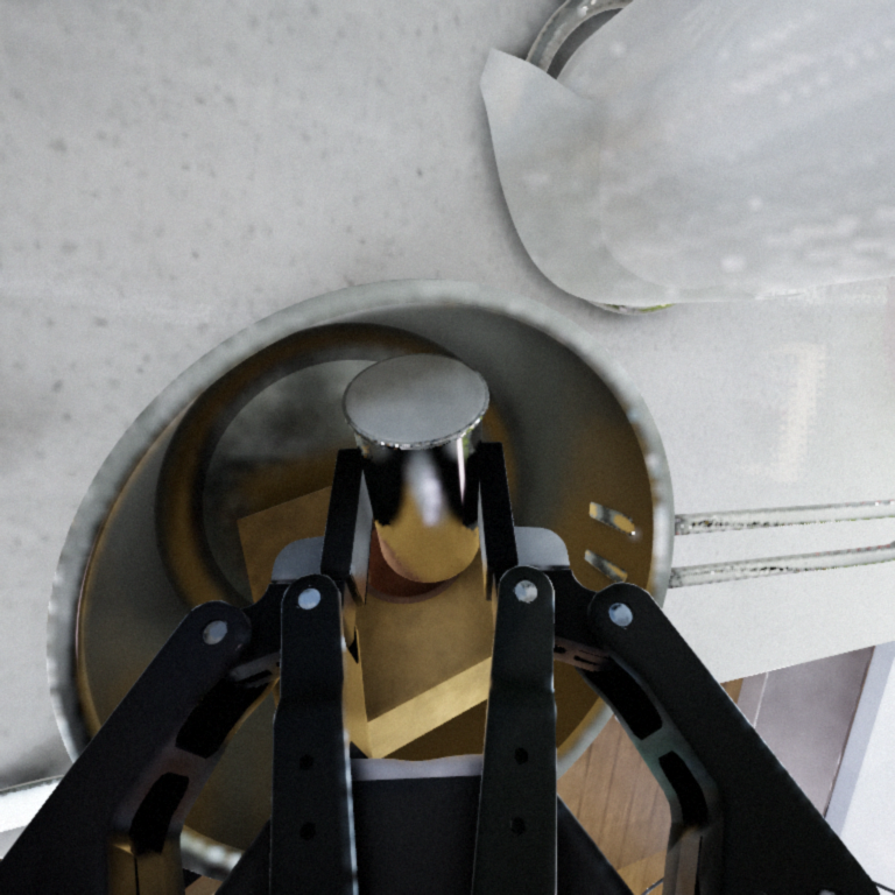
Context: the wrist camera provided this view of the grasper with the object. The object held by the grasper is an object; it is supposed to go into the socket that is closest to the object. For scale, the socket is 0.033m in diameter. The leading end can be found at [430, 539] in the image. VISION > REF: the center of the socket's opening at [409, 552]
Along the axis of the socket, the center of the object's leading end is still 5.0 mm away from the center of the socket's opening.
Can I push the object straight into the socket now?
Not yet. Tilt the object's rear end 4° away from the viewer, pivoting on its leading end. Move the object 7 mm to the left. Then guide it straight in.
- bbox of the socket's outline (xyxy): [359, 514, 459, 596]
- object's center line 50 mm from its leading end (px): [418, 425]
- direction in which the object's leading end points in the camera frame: [0.03, 0.71, 0.70]
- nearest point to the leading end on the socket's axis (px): [407, 543]
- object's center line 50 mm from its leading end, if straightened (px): [415, 416]
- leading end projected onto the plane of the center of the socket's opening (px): [431, 549]
